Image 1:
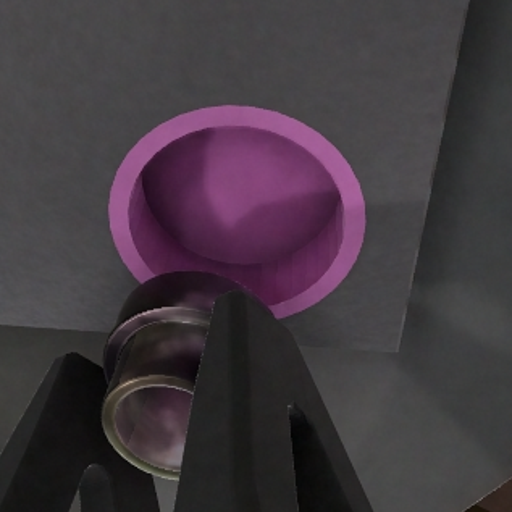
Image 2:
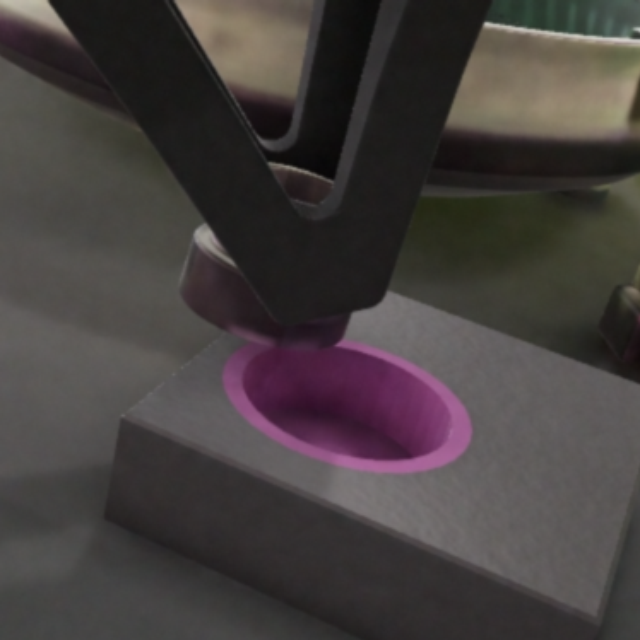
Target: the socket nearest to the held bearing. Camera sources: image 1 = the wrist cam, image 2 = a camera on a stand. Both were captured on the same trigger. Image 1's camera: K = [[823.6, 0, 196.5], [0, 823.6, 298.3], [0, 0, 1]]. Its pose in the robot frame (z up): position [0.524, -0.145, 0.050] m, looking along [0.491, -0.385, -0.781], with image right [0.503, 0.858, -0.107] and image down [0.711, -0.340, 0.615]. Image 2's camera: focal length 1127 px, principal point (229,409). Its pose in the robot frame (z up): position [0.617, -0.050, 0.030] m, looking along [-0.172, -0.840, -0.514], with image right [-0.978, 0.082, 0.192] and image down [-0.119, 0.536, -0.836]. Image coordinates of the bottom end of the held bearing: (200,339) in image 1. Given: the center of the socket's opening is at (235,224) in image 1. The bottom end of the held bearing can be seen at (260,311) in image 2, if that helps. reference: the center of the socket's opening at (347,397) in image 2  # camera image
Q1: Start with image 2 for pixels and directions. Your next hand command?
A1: Tilt the held bearing's tail end 4.1 degrees to the left and 4.9 degrees toward the viewer, pivoting on its leading end. Move the held bearing 14.8 mm to the right and 8.4 mm toward the viewer. Then push it straight in.
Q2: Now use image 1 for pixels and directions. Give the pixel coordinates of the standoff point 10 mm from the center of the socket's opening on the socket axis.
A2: (229,267)
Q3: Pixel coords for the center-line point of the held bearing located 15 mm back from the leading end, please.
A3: (177,409)
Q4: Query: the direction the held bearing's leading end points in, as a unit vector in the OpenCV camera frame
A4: [0.21, -0.57, 0.80]
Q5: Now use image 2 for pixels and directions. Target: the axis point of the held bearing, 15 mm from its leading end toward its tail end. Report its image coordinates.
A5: (292,214)
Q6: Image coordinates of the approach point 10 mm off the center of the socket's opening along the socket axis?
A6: (365,335)
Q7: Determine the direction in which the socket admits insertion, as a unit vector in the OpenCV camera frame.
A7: [-0.19, 0.84, 0.51]
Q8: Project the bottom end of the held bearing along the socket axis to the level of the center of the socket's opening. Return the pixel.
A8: (253,344)
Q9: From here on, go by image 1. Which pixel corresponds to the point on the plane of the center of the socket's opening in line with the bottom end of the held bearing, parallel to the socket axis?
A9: (204,315)
